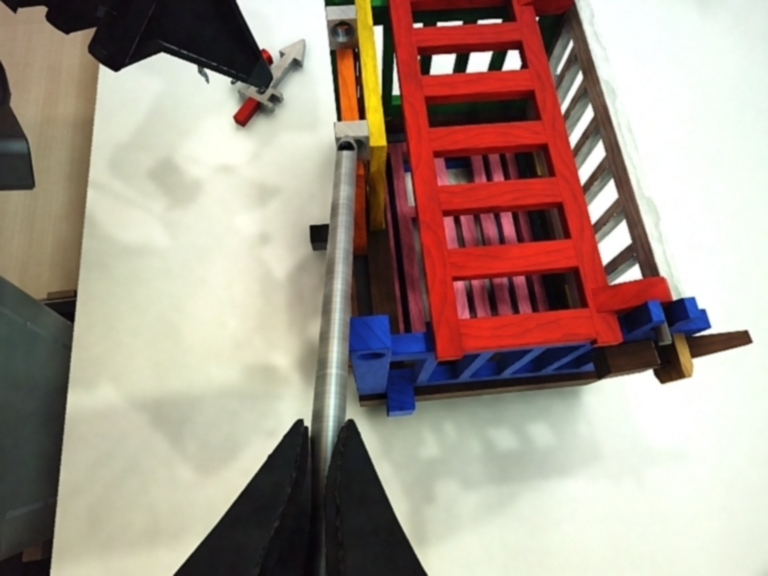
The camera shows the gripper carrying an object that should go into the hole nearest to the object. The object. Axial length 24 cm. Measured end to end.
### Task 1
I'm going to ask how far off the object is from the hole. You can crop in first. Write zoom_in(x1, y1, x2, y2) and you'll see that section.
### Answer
zoom_in(270, 40, 410, 180)
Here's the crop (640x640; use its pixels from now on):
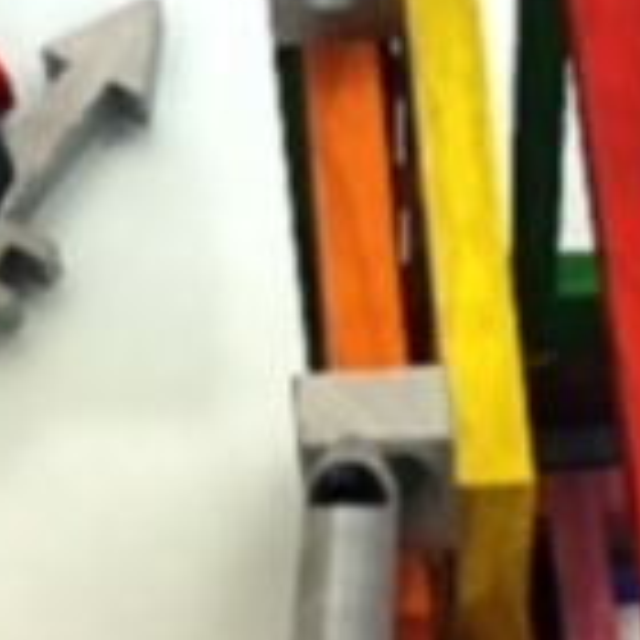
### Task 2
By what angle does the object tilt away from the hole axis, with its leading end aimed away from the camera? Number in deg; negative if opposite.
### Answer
20
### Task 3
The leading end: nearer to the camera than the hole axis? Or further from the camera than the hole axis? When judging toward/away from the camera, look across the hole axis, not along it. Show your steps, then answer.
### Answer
Leading end at (354, 456), hole at (379, 489)
Gap along the axis ≈ 5.0 mm
Pushed straight in, it lands at (350, 408)
Its miss has a component of 82.8 px nearer to the camera
Scale that way ≈ 7.15 px/mm
Offset = 82.8 / 7.15 = 11.6 mm
So: nearer
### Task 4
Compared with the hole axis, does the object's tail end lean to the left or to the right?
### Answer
left
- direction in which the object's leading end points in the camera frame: [-0.01, -0.76, 0.65]
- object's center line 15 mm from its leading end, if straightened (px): (366, 604)
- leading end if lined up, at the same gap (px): (383, 535)
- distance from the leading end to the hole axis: 11.8 mm
